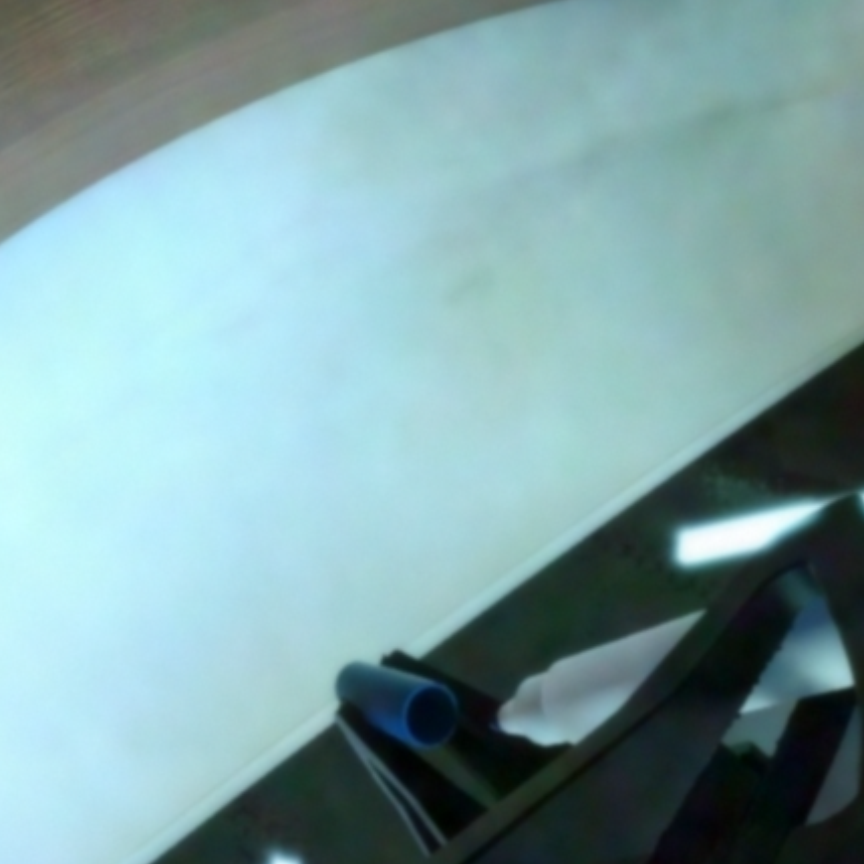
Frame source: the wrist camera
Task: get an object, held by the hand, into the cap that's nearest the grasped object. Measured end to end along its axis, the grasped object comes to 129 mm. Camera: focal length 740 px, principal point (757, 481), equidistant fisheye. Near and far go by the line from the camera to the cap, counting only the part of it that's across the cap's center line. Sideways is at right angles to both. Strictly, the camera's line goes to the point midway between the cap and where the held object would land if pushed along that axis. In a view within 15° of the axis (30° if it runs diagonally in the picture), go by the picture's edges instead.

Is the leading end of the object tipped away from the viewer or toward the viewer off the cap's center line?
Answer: Away

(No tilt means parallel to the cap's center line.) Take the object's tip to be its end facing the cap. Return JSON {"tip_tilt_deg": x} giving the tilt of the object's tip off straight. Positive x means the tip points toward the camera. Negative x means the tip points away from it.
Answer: {"tip_tilt_deg": -9.4}

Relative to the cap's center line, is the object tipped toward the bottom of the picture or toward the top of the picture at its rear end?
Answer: Up

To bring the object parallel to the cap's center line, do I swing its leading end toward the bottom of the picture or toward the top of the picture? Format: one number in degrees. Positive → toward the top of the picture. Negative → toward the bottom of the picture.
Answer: 16.7

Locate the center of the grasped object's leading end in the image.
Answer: (493, 722)

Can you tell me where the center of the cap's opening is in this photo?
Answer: (431, 715)

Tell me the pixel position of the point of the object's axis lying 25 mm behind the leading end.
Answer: (567, 703)

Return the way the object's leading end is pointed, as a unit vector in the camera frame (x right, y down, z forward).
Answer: [-0.78, 0.36, 0.51]

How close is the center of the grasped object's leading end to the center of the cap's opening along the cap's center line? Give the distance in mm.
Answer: 23.7 mm

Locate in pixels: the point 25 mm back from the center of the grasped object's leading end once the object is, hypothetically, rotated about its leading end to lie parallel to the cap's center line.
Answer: (577, 748)

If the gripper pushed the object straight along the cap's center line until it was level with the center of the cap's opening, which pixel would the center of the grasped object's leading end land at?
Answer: (431, 702)

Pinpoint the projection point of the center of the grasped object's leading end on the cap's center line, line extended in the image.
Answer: (492, 738)
